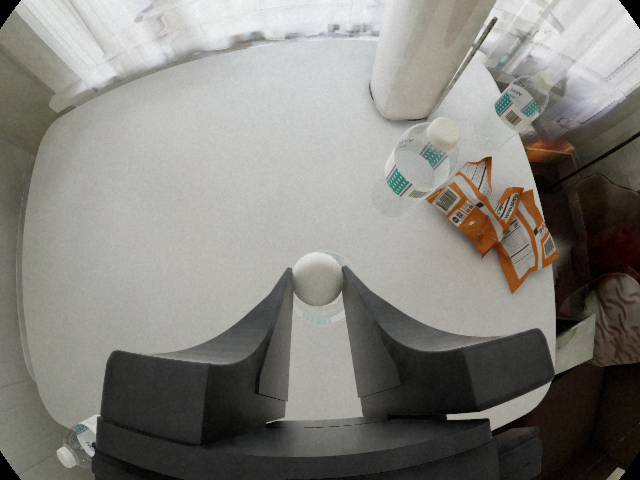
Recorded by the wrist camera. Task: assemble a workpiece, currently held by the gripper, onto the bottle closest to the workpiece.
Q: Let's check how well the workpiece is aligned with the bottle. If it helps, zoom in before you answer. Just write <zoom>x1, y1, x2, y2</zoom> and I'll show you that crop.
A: <zoom>280, 220, 390, 330</zoom>
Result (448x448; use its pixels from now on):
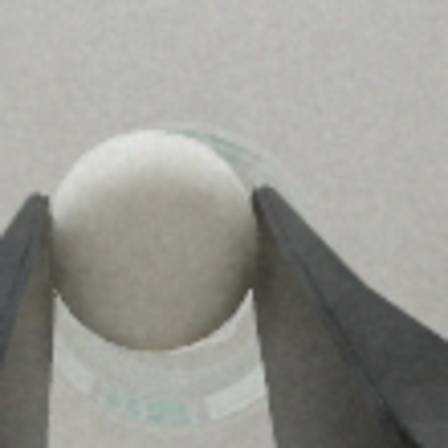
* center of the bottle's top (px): (184, 281)
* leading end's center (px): (151, 232)
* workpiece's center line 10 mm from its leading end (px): (154, 252)
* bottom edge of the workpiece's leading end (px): (150, 328)
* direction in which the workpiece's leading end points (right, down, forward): [-0.05, -0.12, 0.99]
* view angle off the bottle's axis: 2°
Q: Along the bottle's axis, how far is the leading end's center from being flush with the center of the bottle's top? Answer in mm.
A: Can't tell exactly from nearly end-on: about 20 to 39 mm. A side view would help.
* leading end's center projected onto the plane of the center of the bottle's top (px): (151, 235)
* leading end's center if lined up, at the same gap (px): (189, 285)
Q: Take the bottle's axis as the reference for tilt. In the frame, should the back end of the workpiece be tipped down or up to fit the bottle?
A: up
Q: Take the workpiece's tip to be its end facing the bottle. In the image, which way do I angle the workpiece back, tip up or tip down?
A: Tip down
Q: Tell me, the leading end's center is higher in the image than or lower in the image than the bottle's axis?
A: higher
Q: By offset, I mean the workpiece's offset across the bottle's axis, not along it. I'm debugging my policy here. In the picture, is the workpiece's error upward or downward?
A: Upward
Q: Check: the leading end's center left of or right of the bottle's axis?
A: left
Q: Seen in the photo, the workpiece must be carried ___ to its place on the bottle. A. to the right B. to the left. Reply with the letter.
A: A
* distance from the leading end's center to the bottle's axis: 9 mm
